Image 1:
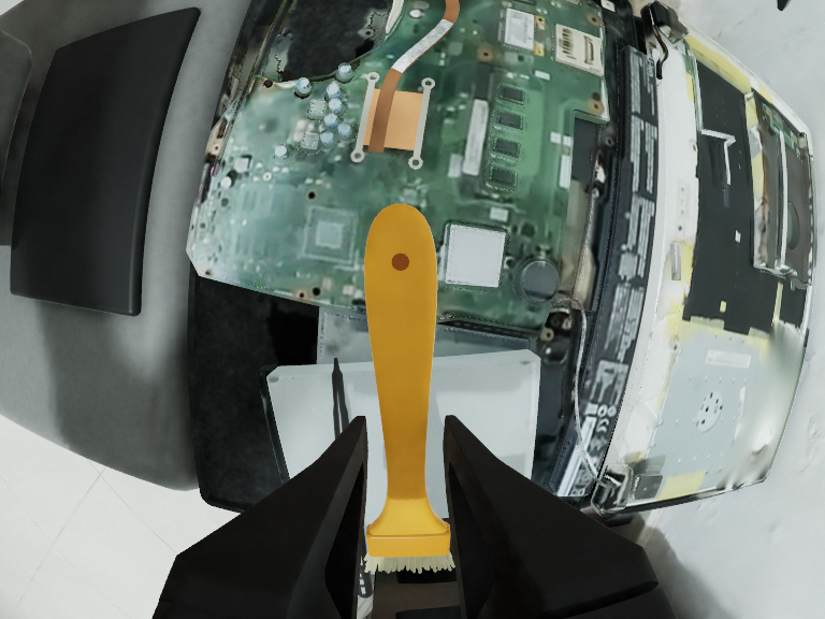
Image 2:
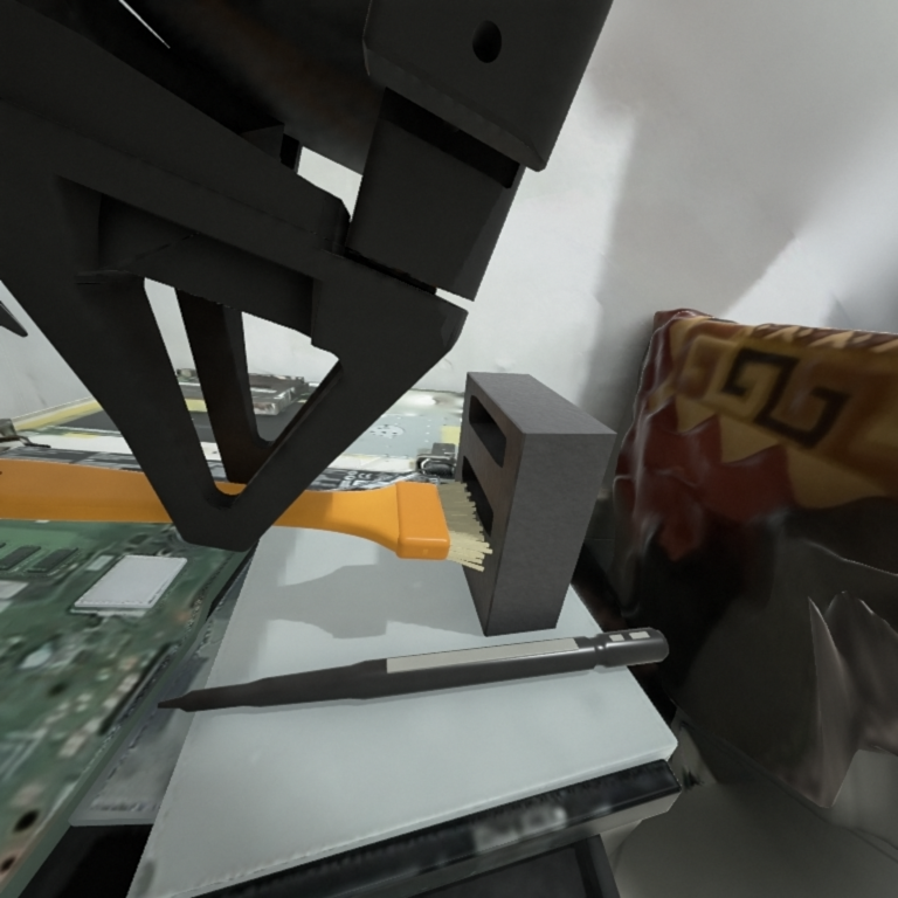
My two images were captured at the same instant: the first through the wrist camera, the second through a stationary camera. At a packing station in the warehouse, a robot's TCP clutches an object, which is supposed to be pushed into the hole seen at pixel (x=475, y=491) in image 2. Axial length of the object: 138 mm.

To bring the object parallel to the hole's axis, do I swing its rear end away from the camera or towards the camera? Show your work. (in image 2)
Leading end at (475, 520)
50 mm back along its center line: (312, 508)
If it were straight, that would be at (311, 529)
The difference has a component of 1.2 px towards the camera
At about 0.53 px/mm, that's 1.2 / 0.53 = 2.3 mm
Its rear end leans asin(2.3 / 50) = 3° that way, so its leading end points away from the camera
Answer: Away

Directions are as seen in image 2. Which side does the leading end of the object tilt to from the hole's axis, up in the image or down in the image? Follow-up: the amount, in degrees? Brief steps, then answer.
Leading end at (475, 520)
50 mm back along its center line: (312, 508)
If it were straight, that would be at (311, 529)
The difference has a component of 20.9 px up in the image
At about 3.5 px/mm, that's 20.9 / 3.5 = 6.0 mm
Its rear end leans asin(6.0 / 50) = 7° that way, so its leading end points down in the image
Answer: Down, 7°

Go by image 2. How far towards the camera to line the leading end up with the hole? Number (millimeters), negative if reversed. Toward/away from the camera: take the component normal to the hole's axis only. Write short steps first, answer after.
Image 2: leading end at (475, 520), hole at (475, 491)
Image 1: leading end at (409, 566), hole at (444, 572)
Let g be the gap along the axis, d the offset away from image 2's camera, and s the offset downward in image 2
s ≈ 9.8 mm
In image 2 it looks 0.3 mm out along the axis: 0.96 g + 0.28 d - 0.01 s = 0.3
In image 1 it looks -14.3 mm across the axis (right is positive): 0.76 d - 0.65 s = -14.3
Solving: g = 3.5 mm, d = -10.4 mm
Answer: -10.4
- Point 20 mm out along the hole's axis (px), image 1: (444, 541)
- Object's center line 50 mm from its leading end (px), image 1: (406, 483)
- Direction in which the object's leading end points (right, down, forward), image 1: [0.01, 0.97, 0.24]
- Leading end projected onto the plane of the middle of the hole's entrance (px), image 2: (486, 520)
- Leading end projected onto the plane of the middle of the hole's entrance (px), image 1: (410, 571)

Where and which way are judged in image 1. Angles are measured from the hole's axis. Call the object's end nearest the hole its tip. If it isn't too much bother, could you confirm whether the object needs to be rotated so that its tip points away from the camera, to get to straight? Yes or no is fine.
No
